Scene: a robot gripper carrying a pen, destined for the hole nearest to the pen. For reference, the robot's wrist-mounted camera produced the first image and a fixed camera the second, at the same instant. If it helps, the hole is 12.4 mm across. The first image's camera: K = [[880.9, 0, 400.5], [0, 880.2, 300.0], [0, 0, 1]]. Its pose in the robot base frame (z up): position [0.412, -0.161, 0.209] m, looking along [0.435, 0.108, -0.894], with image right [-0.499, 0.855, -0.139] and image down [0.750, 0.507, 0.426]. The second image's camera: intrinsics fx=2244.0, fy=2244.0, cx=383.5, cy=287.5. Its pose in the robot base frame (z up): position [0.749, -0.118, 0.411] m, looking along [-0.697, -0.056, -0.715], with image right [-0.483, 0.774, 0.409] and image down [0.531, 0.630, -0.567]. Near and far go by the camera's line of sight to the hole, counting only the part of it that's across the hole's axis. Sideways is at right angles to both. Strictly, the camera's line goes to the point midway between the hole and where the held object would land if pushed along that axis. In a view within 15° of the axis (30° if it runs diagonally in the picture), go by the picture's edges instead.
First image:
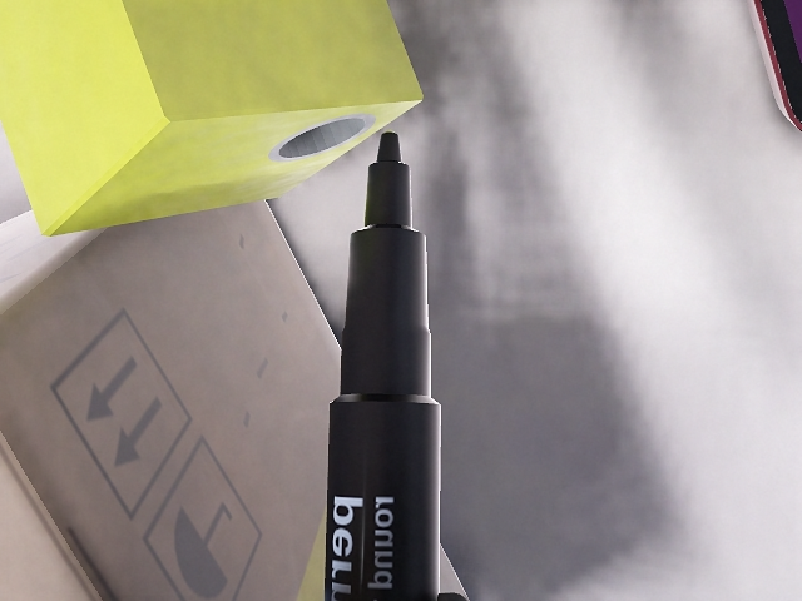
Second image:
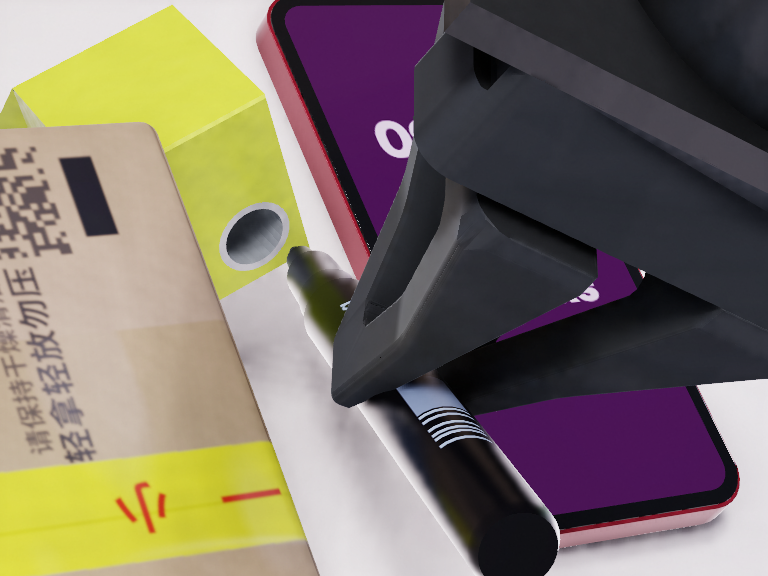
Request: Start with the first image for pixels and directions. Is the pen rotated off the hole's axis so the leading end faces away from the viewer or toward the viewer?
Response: away
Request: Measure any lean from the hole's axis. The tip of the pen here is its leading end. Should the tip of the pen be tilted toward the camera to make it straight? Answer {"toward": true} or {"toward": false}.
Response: {"toward": true}
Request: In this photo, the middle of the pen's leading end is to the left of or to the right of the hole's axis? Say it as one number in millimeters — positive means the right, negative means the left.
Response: 8.9
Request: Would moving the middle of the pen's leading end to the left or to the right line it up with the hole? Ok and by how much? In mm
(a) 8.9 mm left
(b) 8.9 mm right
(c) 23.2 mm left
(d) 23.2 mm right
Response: a
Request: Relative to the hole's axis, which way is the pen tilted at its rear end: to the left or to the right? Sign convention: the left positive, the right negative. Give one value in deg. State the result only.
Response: 21.2
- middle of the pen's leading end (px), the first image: (389, 128)
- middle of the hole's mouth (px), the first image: (322, 138)
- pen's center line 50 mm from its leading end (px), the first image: (383, 508)
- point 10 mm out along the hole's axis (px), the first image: (348, 207)
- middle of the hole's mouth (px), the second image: (254, 236)
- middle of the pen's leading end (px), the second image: (293, 250)
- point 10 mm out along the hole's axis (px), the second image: (279, 263)
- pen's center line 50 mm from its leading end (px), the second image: (360, 340)
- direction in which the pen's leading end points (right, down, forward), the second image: [-0.27, -0.33, 0.90]
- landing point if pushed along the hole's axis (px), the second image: (288, 245)
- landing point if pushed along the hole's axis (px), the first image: (384, 115)
